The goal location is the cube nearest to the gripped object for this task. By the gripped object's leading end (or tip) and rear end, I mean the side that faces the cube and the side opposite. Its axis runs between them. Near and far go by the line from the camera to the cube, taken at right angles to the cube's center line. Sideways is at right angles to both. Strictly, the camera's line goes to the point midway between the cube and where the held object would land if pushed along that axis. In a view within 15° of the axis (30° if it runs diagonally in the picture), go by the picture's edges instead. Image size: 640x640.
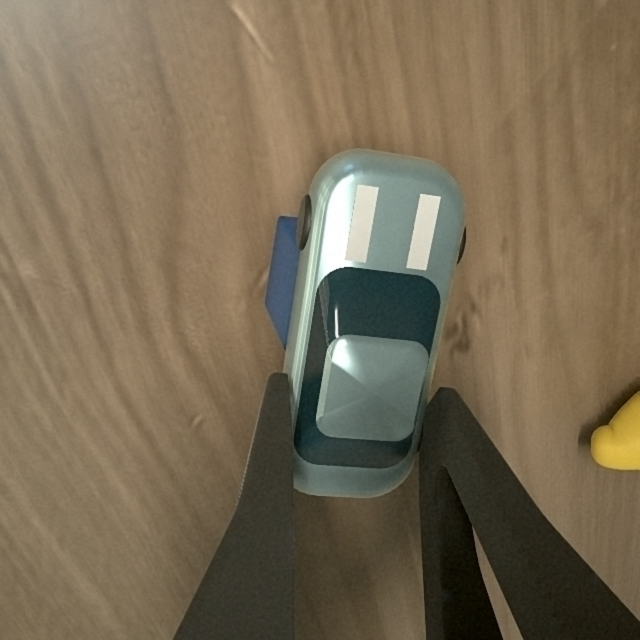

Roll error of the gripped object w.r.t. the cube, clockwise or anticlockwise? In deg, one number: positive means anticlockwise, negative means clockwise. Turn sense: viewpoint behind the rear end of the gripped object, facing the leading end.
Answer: -1
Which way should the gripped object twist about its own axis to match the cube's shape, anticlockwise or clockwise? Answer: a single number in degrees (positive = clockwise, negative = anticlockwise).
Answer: -1
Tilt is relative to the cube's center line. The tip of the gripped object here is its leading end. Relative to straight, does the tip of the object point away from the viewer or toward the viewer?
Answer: away
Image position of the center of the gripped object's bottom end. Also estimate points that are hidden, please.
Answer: (357, 324)
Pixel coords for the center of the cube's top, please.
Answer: (345, 306)
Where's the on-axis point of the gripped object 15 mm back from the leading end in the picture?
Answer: (373, 347)
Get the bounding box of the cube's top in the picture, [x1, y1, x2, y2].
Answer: [282, 250, 409, 356]
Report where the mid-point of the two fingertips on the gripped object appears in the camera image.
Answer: (357, 393)
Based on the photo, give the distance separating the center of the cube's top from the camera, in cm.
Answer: 14.0 cm
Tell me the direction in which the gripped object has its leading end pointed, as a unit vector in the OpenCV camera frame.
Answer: [-0.15, -0.28, 0.95]
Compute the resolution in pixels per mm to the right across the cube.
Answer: 4.4
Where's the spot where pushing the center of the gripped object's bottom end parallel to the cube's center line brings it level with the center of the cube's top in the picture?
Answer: (345, 307)
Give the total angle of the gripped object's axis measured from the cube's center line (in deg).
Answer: 14
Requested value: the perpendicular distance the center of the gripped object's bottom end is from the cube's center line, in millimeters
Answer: 0.2
